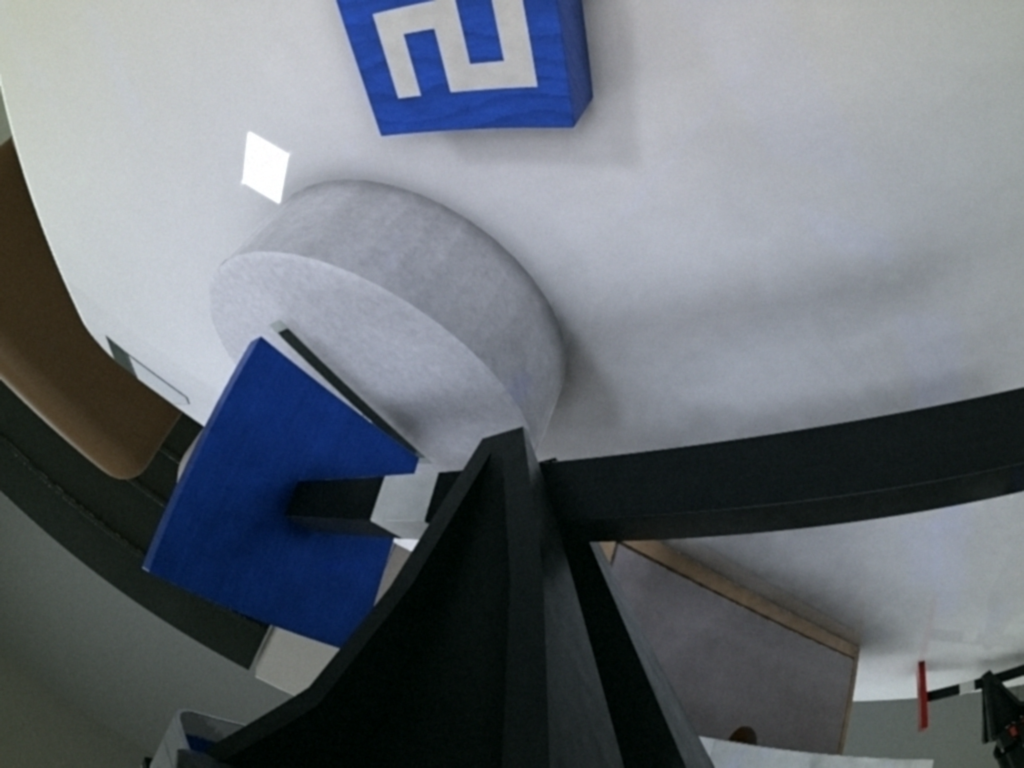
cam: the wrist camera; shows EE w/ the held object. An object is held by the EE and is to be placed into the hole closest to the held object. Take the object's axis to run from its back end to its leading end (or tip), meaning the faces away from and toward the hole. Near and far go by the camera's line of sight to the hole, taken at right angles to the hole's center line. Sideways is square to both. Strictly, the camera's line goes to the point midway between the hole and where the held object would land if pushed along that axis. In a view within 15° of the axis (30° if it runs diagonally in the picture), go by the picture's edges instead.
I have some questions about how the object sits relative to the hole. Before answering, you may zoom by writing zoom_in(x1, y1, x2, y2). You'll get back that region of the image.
zoom_in(90, 160, 610, 680)
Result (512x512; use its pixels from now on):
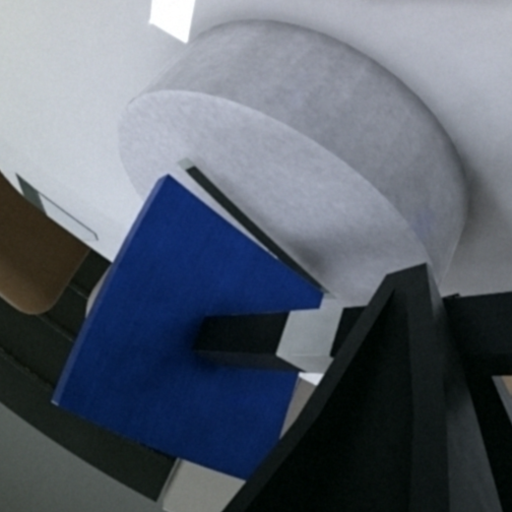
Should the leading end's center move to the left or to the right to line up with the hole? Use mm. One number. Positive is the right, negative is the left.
3.4
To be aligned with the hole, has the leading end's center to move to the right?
yes
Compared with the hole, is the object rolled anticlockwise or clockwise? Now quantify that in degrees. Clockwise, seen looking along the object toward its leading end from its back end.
clockwise, 1°
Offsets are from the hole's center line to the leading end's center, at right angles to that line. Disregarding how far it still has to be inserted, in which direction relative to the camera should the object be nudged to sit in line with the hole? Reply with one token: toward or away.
away
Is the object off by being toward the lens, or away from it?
Toward the lens, 13.3 mm.
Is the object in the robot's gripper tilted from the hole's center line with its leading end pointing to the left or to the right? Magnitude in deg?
left, 7°
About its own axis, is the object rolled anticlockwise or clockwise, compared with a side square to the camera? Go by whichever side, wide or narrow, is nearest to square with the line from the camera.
clockwise
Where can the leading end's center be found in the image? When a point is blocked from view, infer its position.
(246, 241)
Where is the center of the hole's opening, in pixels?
(261, 236)
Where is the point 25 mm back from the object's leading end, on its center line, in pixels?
(220, 305)
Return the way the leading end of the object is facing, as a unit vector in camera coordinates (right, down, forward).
[0.20, -0.81, 0.55]
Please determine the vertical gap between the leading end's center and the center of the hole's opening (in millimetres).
10.2 mm
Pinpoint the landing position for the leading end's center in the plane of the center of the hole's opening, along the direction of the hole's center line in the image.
(260, 219)
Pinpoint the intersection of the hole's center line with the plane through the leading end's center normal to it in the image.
(248, 258)
